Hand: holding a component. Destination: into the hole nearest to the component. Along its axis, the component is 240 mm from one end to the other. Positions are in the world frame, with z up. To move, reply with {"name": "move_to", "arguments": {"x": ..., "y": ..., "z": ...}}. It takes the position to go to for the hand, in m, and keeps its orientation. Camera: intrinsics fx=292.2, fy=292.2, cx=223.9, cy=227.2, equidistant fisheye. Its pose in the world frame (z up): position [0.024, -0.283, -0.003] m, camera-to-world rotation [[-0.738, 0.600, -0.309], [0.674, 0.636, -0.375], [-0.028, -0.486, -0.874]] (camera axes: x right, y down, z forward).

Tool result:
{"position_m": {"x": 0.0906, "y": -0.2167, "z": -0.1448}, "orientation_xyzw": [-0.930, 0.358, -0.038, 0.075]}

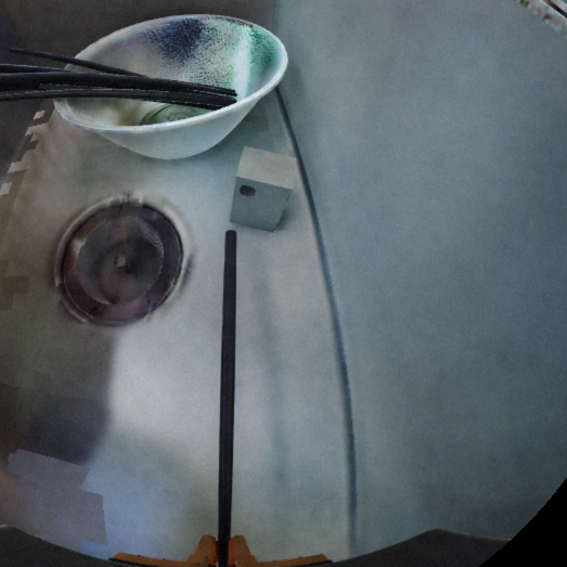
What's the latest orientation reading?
[-0.930, 0.358, -0.038, 0.075]
